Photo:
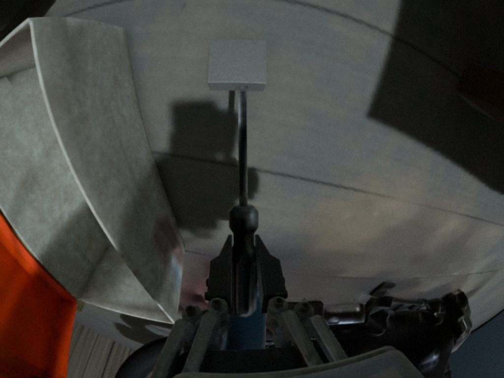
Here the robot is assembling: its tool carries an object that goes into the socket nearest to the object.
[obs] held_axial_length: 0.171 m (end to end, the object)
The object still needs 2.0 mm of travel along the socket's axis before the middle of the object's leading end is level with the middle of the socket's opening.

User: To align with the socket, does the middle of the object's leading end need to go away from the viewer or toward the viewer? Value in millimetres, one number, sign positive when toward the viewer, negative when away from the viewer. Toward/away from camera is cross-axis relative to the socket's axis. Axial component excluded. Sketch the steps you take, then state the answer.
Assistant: Leading end at (242, 90), socket at (242, 87)
Gap along the axis ≈ 2.0 mm
Pushed straight in, it lands at (242, 88)
Its miss has a component of 1.1 px away from the viewer
Scale that way ≈ 0.53 px/mm
Offset = 1.1 / 0.53 = 2.1 mm
Final answer: 2.1

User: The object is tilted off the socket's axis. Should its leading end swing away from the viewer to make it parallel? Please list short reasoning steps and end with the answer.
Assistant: If it were straight, the object would be seen about 69° from end-on
It's seen about 73° from end-on
Its rear end leans 73 - 69 = 4° away from the viewer, so its leading end points toward the viewer
Final answer: yes

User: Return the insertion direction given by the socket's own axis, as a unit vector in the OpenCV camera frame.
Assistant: [0.01, -1.00, -0.09]

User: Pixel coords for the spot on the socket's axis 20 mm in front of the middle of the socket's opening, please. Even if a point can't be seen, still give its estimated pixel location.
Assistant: (242, 115)

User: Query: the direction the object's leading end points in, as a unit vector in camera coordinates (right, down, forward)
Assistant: [0.01, -0.99, -0.15]

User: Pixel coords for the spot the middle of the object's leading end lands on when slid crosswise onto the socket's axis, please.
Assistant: (242, 89)

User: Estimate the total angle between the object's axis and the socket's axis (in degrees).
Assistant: 4
